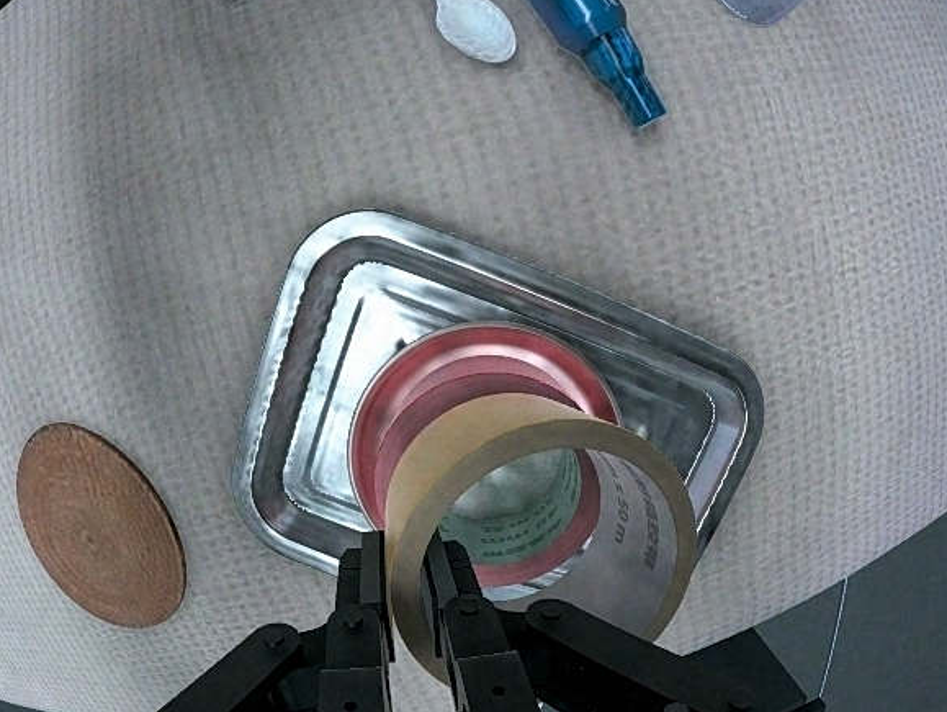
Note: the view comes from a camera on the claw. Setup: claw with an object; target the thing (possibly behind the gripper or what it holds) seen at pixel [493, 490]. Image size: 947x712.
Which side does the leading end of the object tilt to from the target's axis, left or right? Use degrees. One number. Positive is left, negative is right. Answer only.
10
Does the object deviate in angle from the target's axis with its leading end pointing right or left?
Left
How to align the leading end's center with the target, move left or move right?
Left
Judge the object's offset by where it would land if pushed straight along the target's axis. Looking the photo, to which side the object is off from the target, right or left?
Right
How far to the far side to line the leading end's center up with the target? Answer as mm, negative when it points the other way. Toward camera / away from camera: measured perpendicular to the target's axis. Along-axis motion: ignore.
1.0
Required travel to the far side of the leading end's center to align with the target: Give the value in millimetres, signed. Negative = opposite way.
1.0
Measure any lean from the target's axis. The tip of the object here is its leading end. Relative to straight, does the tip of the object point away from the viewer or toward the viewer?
away
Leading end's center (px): (508,513)
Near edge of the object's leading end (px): (487,395)
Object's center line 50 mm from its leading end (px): (550,571)
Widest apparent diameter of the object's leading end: 239 px
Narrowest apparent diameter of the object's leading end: 215 px
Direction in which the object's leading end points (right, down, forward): [-0.19, -0.06, 0.98]
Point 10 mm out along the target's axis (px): (494,500)
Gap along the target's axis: 25.7 mm
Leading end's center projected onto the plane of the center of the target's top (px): (502,486)
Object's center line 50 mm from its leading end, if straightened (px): (522,588)
